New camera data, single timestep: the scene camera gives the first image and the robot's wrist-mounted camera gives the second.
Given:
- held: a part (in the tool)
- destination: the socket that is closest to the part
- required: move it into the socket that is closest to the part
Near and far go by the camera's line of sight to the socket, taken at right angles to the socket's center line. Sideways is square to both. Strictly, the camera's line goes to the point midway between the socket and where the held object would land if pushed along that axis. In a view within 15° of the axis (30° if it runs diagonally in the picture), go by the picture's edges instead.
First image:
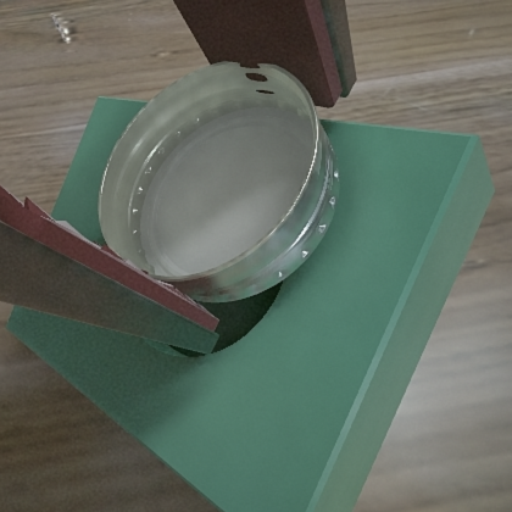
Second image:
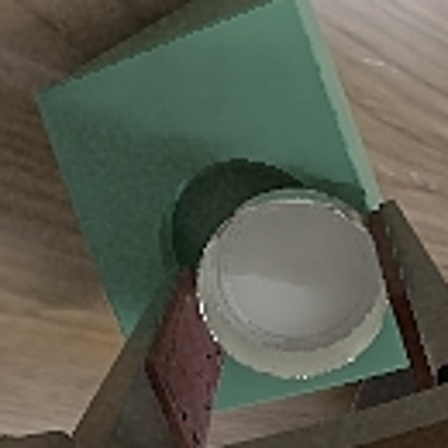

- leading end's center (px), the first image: [229, 202]
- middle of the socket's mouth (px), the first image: [191, 252]
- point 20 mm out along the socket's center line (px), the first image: [124, 223]
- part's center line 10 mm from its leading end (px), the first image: [203, 175]
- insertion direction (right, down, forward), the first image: [0.65, 0.23, 0.73]
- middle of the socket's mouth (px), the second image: [244, 248]
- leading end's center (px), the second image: [295, 272]
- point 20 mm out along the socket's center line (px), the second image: [219, 275]
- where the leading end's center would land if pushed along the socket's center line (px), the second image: [299, 265]
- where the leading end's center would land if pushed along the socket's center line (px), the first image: [243, 211]
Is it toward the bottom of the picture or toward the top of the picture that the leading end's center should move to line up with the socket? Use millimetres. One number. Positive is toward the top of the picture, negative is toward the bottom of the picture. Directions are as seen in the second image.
3.3
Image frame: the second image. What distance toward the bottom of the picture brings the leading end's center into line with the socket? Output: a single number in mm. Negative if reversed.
-3.3
